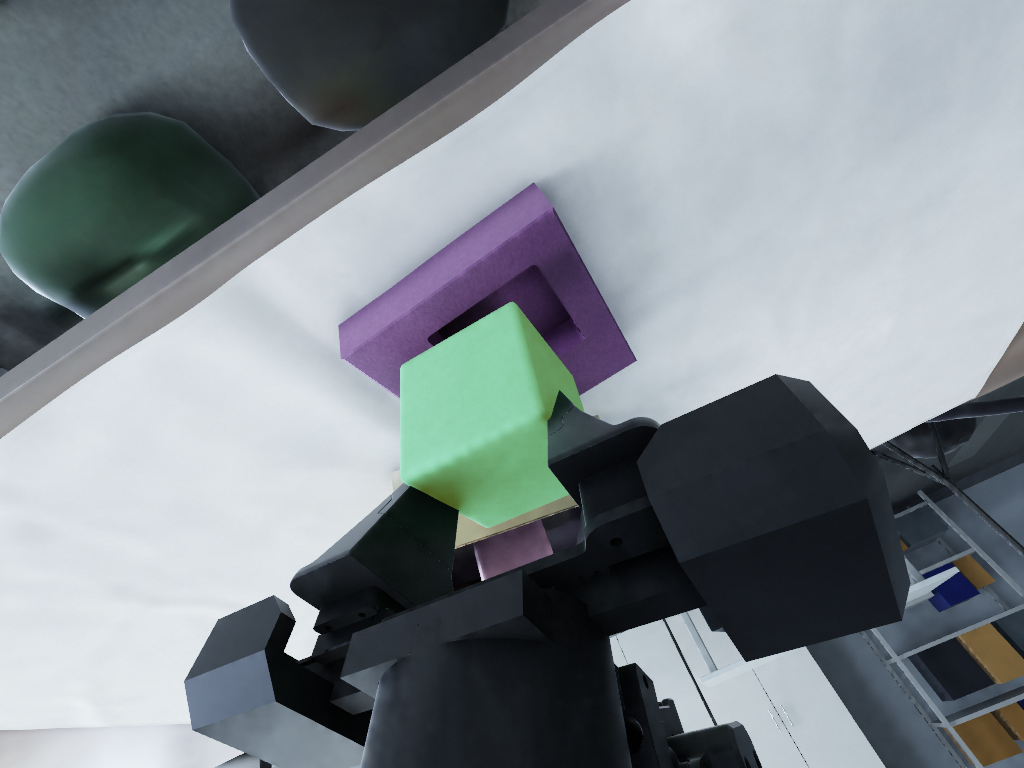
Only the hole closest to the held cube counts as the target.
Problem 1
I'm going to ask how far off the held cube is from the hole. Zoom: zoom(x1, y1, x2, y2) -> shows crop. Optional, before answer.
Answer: zoom(280, 200, 650, 570)
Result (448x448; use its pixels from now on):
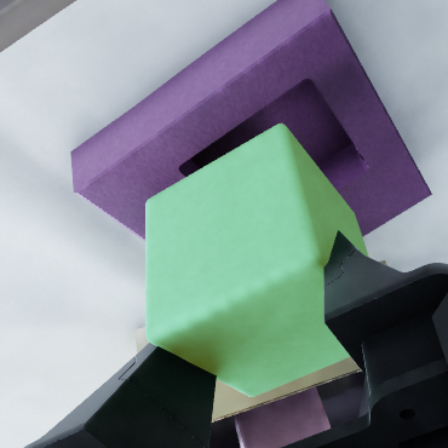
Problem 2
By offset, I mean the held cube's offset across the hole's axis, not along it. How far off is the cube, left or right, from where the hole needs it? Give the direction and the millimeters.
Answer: 15.1 mm left
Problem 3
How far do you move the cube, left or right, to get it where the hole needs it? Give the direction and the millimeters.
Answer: 15.1 mm right
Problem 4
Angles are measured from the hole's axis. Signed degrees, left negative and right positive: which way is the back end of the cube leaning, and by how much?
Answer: -8°
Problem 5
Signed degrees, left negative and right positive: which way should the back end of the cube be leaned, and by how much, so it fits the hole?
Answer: +8°
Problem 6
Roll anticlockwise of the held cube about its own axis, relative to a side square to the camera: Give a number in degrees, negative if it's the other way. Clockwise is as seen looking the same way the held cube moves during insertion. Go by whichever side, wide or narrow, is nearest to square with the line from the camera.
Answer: 26
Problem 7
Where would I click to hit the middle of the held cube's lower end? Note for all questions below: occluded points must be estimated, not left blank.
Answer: (255, 206)
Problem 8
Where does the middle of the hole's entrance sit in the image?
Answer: (280, 168)
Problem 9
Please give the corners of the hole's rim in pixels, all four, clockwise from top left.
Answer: (175, 168), (308, 75), (370, 168), (257, 240)
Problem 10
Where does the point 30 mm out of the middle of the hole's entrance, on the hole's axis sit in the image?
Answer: (303, 218)
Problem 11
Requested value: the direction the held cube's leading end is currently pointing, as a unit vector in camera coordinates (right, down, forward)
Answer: [-0.16, -0.74, 0.66]
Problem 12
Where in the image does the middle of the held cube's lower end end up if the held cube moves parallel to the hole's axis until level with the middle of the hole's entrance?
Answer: (243, 177)
